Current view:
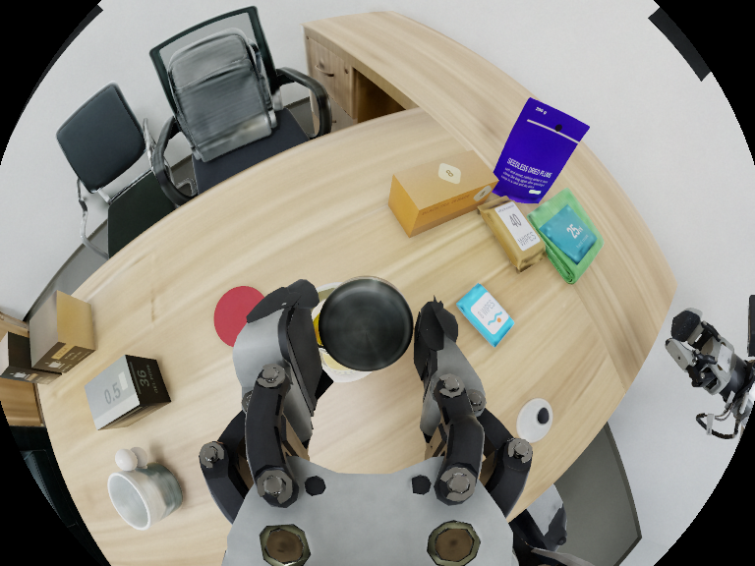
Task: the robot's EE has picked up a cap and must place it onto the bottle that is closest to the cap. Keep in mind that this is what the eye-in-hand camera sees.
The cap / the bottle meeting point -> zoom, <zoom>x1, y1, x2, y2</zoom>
<zoom>260, 210, 450, 400</zoom>
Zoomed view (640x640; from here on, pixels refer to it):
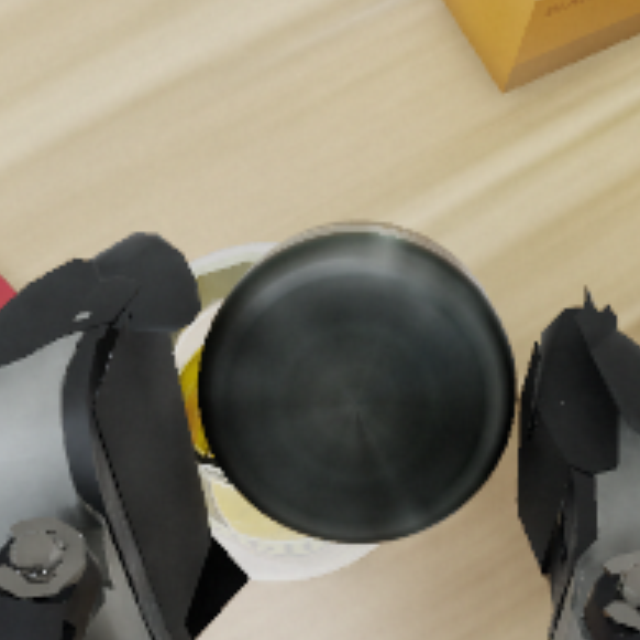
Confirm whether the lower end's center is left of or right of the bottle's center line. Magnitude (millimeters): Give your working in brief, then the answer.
Lower end at [359, 364], bottle at [251, 361]
Gap along the axis ≈ 11.2 mm
Pushed straight on, it lands at [357, 378]
Its miss has a component of 106.6 px right
Scale that way ≈ 6.43 px/mm
Offset = 106.6 / 6.43 = 16.6 mm
=> Right, 16.6 mm
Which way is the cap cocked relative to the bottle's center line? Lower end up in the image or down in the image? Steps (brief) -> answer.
Lower end at [359, 364]
10 mm back along its center line: [357, 383]
If it were straight, that would be at [361, 350]
The difference has a component of 31.7 px down in the image
At about 7.43 px/mm, that's 31.7 / 7.43 = 4.3 mm
Its tail end leans asin(4.3 / 10) = 25° that way, so its lower end points up in the image
=> Up
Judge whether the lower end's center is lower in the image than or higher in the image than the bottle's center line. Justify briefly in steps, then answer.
Lower end at [359, 364], bottle at [251, 361]
Gap along the axis ≈ 11.2 mm
Pushed straight on, it lands at [357, 378]
Its miss has a component of 15.5 px down in the image
Scale that way ≈ 6.35 px/mm
Offset = 15.5 / 6.35 = 2.4 mm
=> Lower
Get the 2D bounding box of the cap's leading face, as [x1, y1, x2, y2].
[216, 220, 503, 498]
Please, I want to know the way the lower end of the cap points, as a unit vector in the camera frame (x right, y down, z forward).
[-0.01, -0.12, 0.99]
